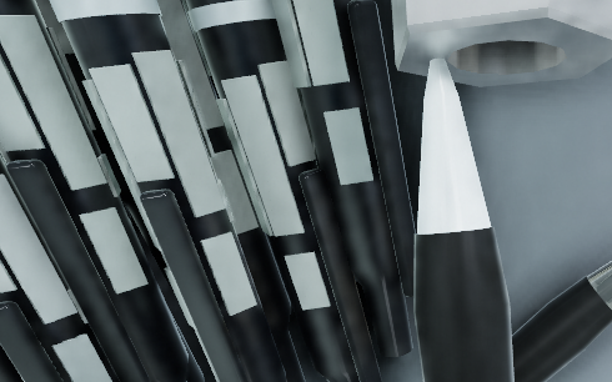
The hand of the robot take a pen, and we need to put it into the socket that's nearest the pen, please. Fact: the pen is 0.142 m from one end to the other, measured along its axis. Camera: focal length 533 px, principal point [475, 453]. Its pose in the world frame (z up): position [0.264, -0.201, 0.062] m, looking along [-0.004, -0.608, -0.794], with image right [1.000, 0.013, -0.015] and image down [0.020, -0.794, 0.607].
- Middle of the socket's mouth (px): [506, 59]
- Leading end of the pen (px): [437, 60]
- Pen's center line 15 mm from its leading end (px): [453, 230]
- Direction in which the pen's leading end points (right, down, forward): [-0.09, -0.90, -0.42]
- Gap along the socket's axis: 0.6 mm
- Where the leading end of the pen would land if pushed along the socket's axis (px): [437, 52]
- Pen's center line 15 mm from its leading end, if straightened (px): [443, 231]
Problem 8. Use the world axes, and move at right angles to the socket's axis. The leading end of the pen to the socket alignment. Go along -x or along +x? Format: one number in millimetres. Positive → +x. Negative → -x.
6.7
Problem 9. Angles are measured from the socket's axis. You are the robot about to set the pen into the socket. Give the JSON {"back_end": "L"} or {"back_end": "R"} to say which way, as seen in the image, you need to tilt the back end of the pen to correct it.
{"back_end": "L"}
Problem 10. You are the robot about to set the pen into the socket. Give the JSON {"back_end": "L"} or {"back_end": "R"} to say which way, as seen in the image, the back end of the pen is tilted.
{"back_end": "R"}
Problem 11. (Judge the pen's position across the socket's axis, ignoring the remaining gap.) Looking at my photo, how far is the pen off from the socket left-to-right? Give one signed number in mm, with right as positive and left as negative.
-6.7 mm
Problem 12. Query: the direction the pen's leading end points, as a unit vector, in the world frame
[-0.10, 0.97, -0.21]
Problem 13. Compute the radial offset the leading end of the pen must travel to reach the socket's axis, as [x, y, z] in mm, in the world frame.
[6.7, -0.5, -2.8]
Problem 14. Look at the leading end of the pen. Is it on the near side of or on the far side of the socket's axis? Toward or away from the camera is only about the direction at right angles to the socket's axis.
Near side
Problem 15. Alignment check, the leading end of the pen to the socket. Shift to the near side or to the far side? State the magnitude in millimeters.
2.7 mm to the far side
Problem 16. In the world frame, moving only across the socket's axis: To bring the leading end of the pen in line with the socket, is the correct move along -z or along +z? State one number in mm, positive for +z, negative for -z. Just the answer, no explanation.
-2.8
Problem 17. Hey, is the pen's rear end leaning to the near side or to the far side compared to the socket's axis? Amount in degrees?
2 deg to the far side
